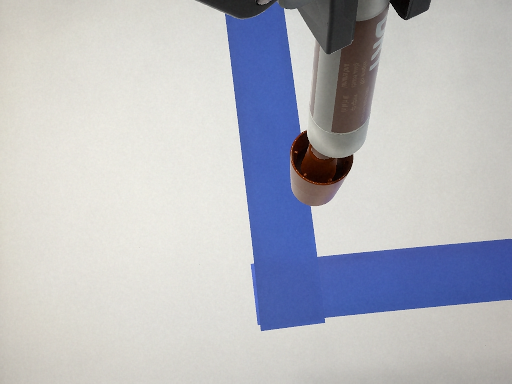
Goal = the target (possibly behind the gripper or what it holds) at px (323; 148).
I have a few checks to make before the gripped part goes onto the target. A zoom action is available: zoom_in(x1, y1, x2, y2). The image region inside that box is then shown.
zoom_in(280, 60, 400, 180)
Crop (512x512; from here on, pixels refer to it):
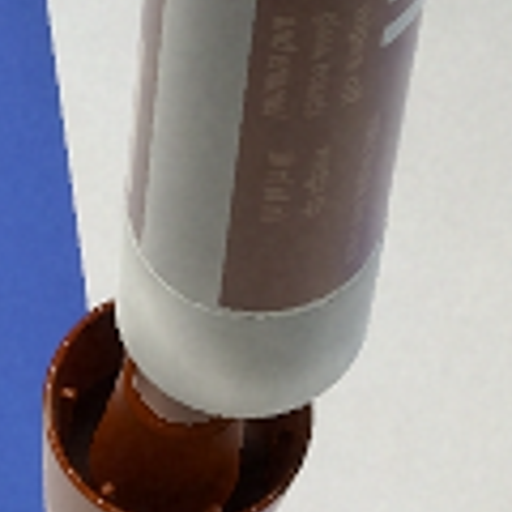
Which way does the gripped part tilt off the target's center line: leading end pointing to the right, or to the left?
Right
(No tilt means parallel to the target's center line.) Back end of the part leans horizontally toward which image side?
Left
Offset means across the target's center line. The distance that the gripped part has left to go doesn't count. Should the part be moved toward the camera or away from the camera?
toward the camera
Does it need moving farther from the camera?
No.
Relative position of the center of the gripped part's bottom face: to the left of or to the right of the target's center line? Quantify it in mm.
Right, 2.3 mm
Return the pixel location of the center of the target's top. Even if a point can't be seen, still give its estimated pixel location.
(186, 377)
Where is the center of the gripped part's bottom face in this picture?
(242, 303)
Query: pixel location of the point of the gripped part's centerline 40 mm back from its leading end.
(277, 35)
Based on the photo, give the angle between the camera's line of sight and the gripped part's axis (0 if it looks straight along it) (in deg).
25.3°
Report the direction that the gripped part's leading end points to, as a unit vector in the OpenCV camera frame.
[-0.01, 0.39, 0.92]
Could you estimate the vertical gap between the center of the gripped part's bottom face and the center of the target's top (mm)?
3.4 mm
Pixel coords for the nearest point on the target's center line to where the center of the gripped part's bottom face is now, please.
(191, 357)
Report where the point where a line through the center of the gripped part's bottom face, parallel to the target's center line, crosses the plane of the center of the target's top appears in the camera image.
(236, 323)
